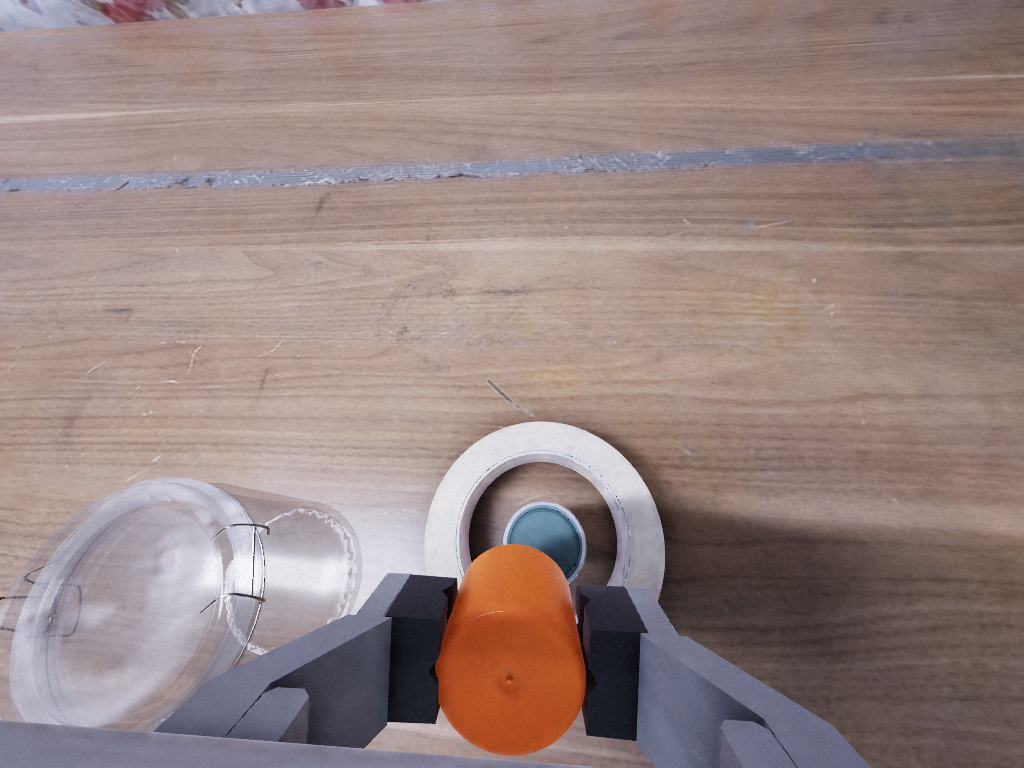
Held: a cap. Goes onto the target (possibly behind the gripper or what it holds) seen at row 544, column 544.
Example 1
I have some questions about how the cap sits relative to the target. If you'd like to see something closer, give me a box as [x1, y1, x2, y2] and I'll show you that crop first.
[390, 360, 730, 700]
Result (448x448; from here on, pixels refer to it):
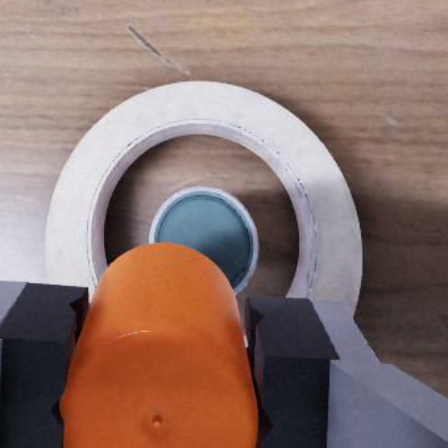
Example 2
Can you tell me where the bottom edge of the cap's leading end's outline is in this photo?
(165, 390)
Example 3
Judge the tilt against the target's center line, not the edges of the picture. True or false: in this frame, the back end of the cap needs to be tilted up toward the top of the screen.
True
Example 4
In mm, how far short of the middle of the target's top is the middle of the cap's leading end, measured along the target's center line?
Unclear from nearly end-on: roughly 12 to 25 mm. A side view would settle it.
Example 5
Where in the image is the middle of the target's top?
(203, 243)
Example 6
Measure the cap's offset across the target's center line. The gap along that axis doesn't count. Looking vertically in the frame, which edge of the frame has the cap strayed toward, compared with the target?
The bottom edge
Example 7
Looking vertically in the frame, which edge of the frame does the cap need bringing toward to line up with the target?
The top edge
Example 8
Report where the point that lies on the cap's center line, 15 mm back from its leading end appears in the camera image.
(160, 375)
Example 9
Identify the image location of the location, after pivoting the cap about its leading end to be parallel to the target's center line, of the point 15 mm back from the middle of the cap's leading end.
(156, 333)
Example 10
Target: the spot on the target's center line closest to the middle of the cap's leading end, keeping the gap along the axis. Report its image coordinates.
(203, 246)
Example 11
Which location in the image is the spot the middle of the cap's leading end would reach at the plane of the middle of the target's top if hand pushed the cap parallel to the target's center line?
(170, 301)
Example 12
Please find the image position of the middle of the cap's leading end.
(163, 316)
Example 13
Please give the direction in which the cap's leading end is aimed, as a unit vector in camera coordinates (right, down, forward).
[0.04, 0.00, 1.00]
